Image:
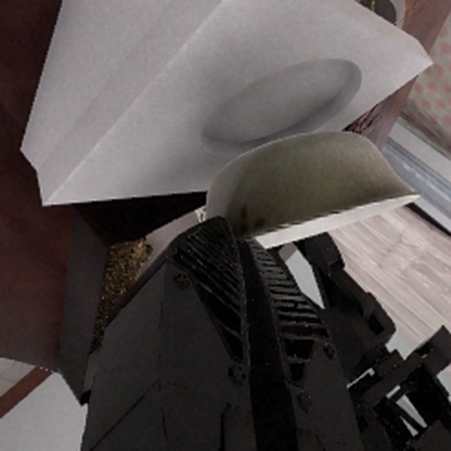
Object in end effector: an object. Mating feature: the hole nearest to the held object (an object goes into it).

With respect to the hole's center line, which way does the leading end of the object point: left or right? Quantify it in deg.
9 degrees right
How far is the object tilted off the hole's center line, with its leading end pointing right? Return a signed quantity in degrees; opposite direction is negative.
9
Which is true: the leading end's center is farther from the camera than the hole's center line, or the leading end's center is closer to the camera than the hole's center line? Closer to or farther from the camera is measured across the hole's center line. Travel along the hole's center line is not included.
farther
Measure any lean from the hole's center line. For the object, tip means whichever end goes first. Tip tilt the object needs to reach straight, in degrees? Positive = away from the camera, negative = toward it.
+4°
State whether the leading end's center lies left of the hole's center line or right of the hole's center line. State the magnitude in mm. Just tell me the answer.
7 mm left
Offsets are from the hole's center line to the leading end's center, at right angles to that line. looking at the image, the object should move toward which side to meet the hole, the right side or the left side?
the right side
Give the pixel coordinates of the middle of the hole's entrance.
(284, 114)
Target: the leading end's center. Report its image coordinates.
(286, 151)
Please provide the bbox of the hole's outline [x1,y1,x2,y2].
[200, 58, 362, 157]
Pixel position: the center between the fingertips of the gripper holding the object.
(224, 228)
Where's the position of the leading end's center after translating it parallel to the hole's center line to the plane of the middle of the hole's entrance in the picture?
(275, 126)
